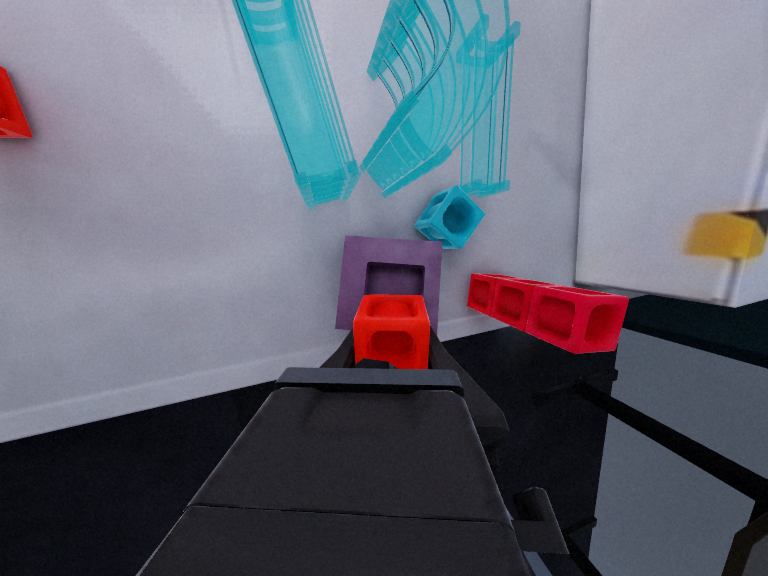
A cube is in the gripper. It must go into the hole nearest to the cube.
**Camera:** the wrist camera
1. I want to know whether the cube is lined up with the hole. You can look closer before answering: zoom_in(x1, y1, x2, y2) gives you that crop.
zoom_in(270, 240, 500, 470)
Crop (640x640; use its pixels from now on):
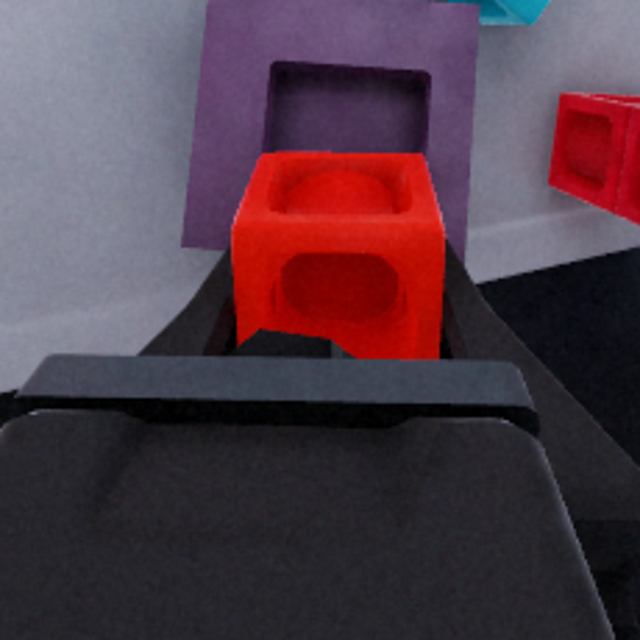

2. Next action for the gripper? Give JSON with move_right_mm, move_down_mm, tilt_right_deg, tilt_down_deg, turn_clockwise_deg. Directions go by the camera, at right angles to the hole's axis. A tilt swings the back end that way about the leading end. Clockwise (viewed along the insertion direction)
{"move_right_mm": 0.7, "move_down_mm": -23.0, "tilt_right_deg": 1, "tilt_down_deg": -26, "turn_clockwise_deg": 4}

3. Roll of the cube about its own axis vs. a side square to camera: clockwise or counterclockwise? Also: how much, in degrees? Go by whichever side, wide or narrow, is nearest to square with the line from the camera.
3° counterclockwise

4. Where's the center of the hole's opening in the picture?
(344, 145)

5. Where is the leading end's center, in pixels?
(341, 224)

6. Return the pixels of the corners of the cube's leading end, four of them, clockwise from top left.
(259, 150), (424, 151), (418, 293), (267, 290)

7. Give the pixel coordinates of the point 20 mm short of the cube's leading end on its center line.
(340, 261)

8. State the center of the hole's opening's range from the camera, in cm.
18.6 cm

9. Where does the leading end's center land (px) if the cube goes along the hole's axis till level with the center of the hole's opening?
(342, 223)

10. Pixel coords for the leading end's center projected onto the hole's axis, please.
(343, 142)

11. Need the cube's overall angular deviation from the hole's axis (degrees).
26

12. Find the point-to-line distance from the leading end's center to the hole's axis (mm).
23.0
